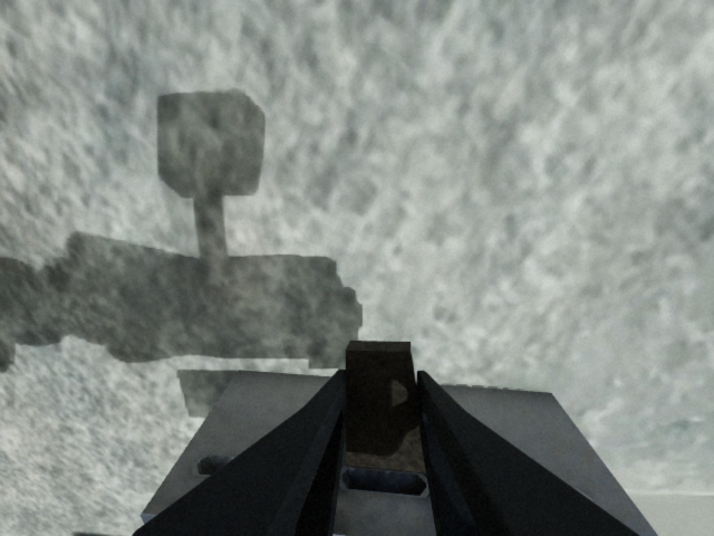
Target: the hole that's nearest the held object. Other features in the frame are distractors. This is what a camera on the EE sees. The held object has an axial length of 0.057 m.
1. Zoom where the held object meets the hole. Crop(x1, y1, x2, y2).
crop(270, 290, 490, 510)
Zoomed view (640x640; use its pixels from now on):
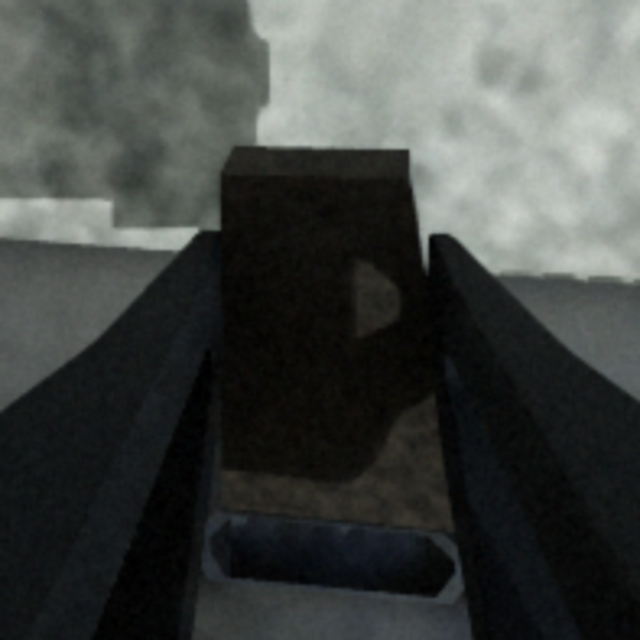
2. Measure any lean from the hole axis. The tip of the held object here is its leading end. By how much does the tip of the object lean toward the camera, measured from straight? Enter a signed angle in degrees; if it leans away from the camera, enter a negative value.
9°
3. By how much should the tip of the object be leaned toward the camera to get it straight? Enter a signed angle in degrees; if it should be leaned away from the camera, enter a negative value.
-9°
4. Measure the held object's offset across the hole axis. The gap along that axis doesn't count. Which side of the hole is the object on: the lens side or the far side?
the far side
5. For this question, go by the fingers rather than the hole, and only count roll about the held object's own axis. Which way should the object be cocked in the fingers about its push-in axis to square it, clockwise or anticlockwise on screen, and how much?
anticlockwise, 6°
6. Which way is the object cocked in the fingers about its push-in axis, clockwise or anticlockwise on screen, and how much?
clockwise, 6°
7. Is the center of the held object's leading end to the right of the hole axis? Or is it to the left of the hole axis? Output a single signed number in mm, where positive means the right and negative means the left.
0.3
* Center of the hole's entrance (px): (331, 556)
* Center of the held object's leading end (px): (336, 517)
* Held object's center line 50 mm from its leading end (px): (322, 204)
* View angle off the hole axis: 31 deg
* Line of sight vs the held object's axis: 42 deg
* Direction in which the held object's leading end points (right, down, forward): [0.06, 0.98, 0.20]
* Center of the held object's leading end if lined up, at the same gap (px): (334, 522)
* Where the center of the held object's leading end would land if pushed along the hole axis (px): (333, 551)
